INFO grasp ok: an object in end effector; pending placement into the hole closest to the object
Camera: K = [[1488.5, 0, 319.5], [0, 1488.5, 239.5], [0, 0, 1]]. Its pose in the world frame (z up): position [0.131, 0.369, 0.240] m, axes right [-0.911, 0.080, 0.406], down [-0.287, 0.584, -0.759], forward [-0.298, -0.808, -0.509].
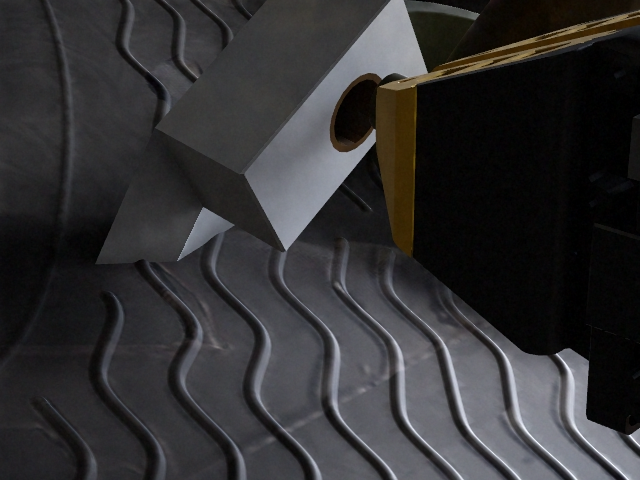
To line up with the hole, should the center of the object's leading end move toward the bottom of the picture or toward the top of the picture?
Down

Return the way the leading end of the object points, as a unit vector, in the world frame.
[0.61, -0.72, -0.33]

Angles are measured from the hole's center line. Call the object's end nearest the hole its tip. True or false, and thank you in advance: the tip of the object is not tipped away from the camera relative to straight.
False

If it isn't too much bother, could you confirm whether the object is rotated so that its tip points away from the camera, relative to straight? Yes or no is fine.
Yes

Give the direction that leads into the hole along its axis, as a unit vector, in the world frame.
[0.65, -0.72, -0.24]

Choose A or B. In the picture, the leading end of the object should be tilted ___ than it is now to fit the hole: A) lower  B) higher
B

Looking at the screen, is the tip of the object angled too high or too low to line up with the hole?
Too low

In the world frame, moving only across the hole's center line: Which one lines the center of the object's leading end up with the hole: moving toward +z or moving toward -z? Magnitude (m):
0.0045 m -z

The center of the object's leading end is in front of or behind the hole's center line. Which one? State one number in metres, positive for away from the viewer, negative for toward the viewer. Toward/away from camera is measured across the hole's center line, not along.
0.0005
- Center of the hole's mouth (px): (357, 113)
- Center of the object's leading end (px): (387, 101)
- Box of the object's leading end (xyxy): [367, 72, 406, 131]
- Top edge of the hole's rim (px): (373, 80)
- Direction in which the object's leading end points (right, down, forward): [-0.75, -0.34, 0.56]
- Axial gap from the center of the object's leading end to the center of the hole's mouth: 0.0054 m
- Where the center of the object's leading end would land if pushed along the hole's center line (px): (368, 93)
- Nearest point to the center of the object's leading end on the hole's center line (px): (375, 122)
